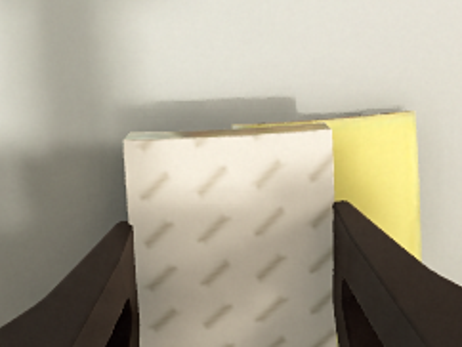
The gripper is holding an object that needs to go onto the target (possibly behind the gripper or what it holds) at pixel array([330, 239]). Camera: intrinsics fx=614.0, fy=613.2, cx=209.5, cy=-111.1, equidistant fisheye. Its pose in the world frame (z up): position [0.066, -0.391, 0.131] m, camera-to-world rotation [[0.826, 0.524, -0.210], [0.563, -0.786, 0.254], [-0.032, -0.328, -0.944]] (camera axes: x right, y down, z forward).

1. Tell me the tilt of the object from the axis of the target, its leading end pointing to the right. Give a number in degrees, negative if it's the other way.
0

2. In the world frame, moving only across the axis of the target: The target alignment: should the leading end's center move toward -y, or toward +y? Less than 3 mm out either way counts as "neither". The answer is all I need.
+y

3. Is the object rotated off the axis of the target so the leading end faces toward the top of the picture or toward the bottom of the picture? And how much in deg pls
7° up

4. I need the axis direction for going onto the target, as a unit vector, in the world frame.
[0.00, 0.00, -1.00]

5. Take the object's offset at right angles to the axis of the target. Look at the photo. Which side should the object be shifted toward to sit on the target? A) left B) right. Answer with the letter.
B

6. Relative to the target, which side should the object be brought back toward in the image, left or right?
Right

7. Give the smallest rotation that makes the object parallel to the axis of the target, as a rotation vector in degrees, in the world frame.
[-6, -4, 0]

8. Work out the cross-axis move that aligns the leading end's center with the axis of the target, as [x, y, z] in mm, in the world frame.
[15.9, 11.2, 0.0]

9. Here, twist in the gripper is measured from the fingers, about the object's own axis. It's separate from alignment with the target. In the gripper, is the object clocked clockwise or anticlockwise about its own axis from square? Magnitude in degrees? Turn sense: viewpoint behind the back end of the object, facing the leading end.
1° anticlockwise

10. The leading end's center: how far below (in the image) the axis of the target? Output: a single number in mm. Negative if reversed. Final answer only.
0
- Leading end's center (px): (233, 253)
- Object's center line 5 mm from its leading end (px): (234, 263)
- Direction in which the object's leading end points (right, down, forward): [0.02, 0.21, 0.98]
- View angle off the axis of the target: 16°
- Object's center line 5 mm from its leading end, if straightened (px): (234, 260)
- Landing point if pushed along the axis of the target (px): (233, 243)
